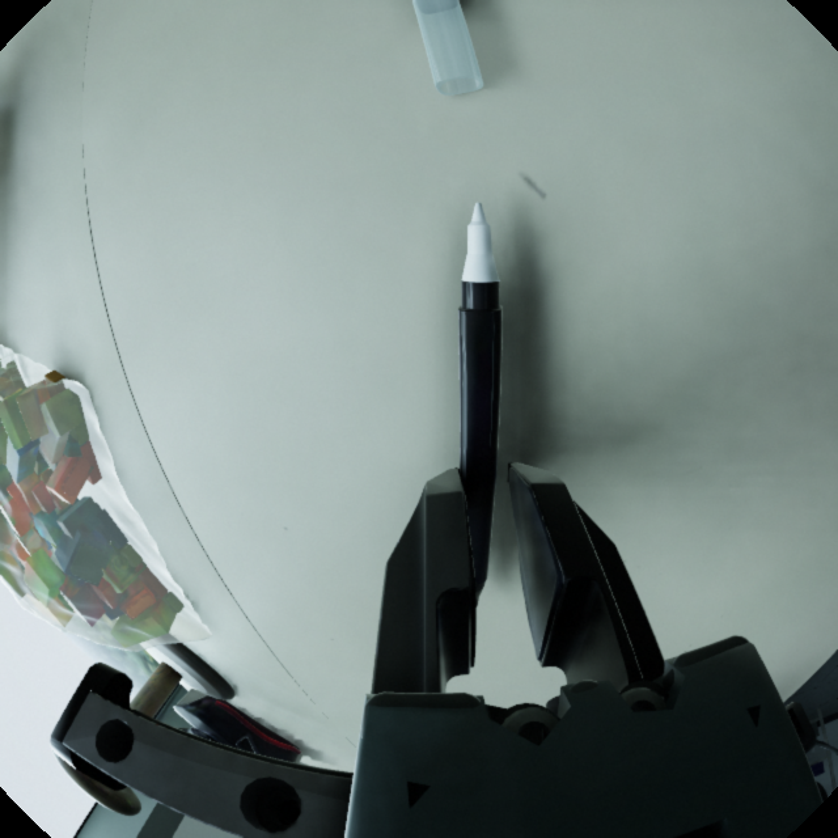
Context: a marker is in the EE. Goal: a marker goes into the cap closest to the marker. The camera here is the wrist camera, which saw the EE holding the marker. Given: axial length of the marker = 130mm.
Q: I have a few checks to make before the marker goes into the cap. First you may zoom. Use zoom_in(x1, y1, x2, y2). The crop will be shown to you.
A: zoom_in(320, 0, 640, 320)
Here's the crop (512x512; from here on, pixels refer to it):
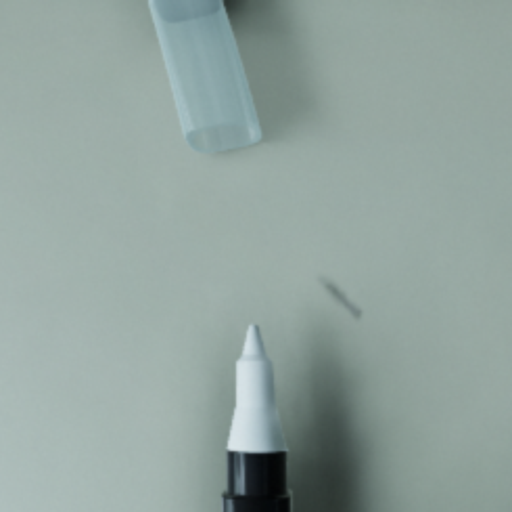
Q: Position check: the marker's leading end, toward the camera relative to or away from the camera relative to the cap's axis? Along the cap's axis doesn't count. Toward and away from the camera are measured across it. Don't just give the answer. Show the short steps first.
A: Leading end at x=253, y=323, cap at x=224, y=137
Gap along the axis ≈ 29.2 mm
Pushed straight in, it lands at x=210, y=130
Its miss has a component of 9.5 px toward the camera
Scale that way ≈ 2.65 px/mm
Offset = 9.5 / 2.65 = 3.6 mm
So: Toward
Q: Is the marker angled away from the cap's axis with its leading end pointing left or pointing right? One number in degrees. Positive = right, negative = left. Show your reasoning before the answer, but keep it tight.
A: Leading end at x=253, y=323
20 mm back along its center line: x=257, y=467
If it were straight, that would be at x=277, y=466
The difference has a component of 20.6 px left
At about 7.27 px/mm, that's 20.6 / 7.27 = 2.8 mm
Its back end leans asin(2.8 / 20) = 8° that way, so its leading end points right
So: 8
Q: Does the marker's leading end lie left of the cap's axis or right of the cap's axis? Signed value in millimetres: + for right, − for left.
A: -1.6
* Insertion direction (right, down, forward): [-0.19, -0.89, -0.41]
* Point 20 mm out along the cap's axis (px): x=252, y=261
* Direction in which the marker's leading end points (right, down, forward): [-0.05, -0.90, -0.44]
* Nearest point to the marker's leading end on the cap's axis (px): x=265, y=324
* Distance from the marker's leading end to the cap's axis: 3.9 mm
